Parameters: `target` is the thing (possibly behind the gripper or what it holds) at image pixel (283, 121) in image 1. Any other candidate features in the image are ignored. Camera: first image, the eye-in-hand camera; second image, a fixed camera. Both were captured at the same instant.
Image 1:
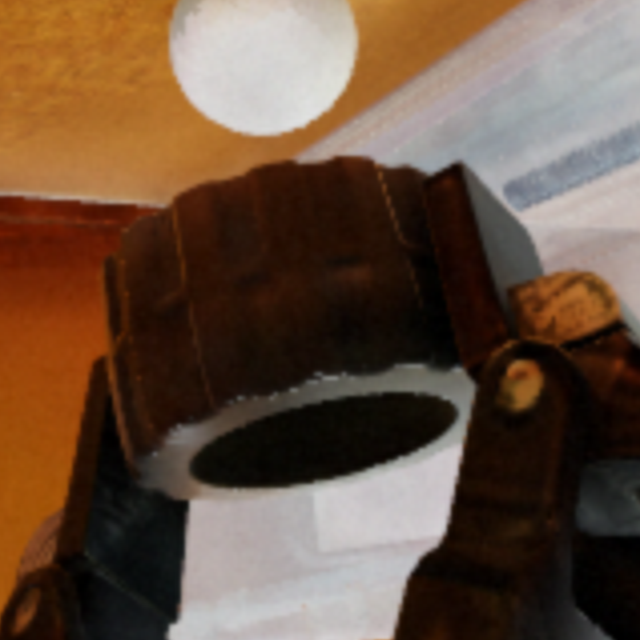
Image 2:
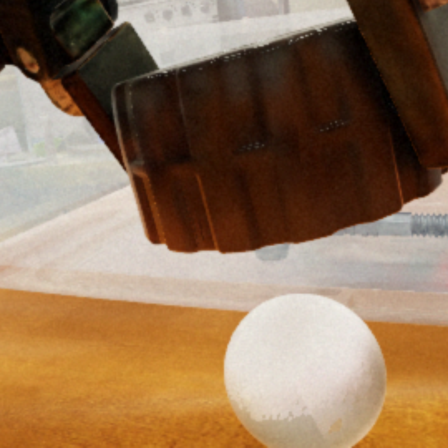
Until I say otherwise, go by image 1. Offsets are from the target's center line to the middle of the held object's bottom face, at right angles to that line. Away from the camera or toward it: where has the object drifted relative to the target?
Toward it
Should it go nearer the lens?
No
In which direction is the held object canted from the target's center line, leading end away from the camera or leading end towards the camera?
Away
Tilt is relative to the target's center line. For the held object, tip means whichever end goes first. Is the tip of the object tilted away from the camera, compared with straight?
Yes
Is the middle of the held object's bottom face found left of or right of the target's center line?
Left
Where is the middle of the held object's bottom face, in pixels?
[278, 253]
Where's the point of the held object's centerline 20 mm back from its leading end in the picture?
[306, 368]
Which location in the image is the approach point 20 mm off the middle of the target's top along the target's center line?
[309, 221]
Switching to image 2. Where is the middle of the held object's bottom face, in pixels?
[288, 197]
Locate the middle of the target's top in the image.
[296, 299]
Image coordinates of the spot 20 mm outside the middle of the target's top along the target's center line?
[288, 214]
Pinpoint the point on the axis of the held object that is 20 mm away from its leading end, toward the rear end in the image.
[266, 102]
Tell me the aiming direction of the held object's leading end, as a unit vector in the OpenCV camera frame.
[0.26, 0.94, 0.24]
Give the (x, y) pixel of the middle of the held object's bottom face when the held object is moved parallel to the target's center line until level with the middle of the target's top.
[299, 311]
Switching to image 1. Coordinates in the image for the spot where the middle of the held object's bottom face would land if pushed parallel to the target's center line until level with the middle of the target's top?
[247, 123]
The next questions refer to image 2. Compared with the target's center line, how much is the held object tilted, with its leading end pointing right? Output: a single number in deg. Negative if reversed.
7
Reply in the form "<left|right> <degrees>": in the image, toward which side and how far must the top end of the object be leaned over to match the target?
right 7
